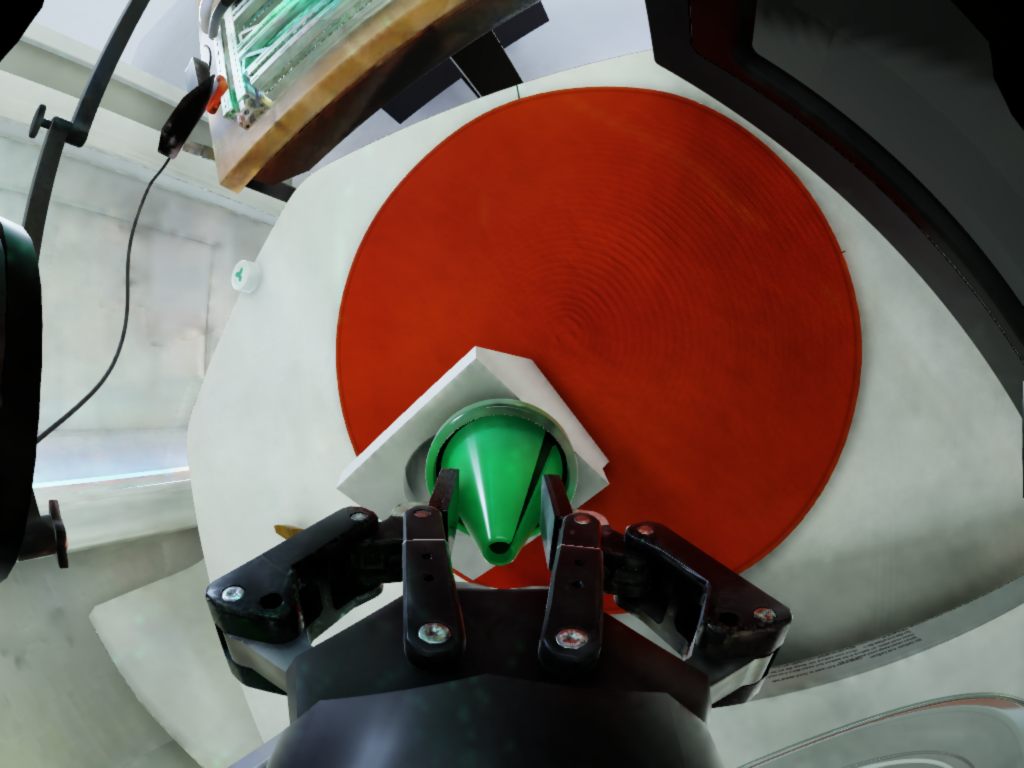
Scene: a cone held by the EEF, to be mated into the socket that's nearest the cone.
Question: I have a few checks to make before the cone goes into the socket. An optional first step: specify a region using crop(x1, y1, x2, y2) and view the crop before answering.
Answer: crop(290, 280, 690, 680)
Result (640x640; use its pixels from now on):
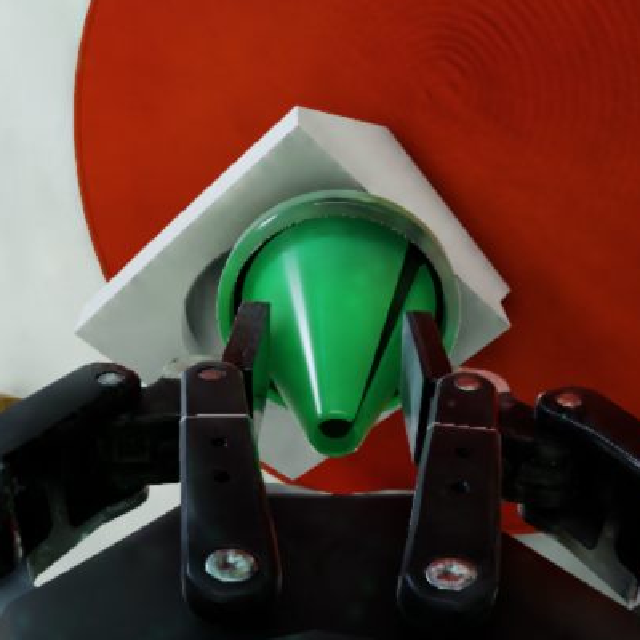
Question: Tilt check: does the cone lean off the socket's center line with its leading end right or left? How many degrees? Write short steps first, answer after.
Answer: Leading end at (338, 303)
50 mm back along its center line: (336, 390)
If it were straight, that would be at (355, 424)
The difference has a component of 16.9 px left
At about 4.24 px/mm, that's 16.9 / 4.24 = 4.0 mm
Its rear end leans asin(4.0 / 50) = 5° that way, so its leading end points right
Answer: right, 5 deg
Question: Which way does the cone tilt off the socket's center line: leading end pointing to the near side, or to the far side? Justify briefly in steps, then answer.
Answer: If it were straight, the cone would be seen about 36° from end-on
It's seen about 24° from end-on
Its rear end leans 36 - 24 = 12° to the near side, so its leading end points to the far side
Answer: far side
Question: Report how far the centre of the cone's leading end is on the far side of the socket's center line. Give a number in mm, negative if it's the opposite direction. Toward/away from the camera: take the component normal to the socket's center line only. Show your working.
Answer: Leading end at (338, 303), socket at (293, 330)
Gap along the axis ≈ 8.7 mm
Pushed straight in, it lands at (336, 287)
Its miss has a component of 39.2 px to the near side
Scale that way ≈ 2.58 px/mm
Offset = 39.2 / 2.58 = 15.2 mm
Answer: -15.2
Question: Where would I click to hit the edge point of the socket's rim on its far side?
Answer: (303, 410)
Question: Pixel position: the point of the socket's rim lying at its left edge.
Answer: (182, 337)
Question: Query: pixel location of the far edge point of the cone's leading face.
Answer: (344, 404)
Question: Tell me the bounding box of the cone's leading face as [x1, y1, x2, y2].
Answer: [221, 189, 456, 404]
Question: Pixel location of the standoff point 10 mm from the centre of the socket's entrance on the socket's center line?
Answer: (294, 350)
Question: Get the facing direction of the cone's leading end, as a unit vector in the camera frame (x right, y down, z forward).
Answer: [-0.01, -0.23, 0.97]
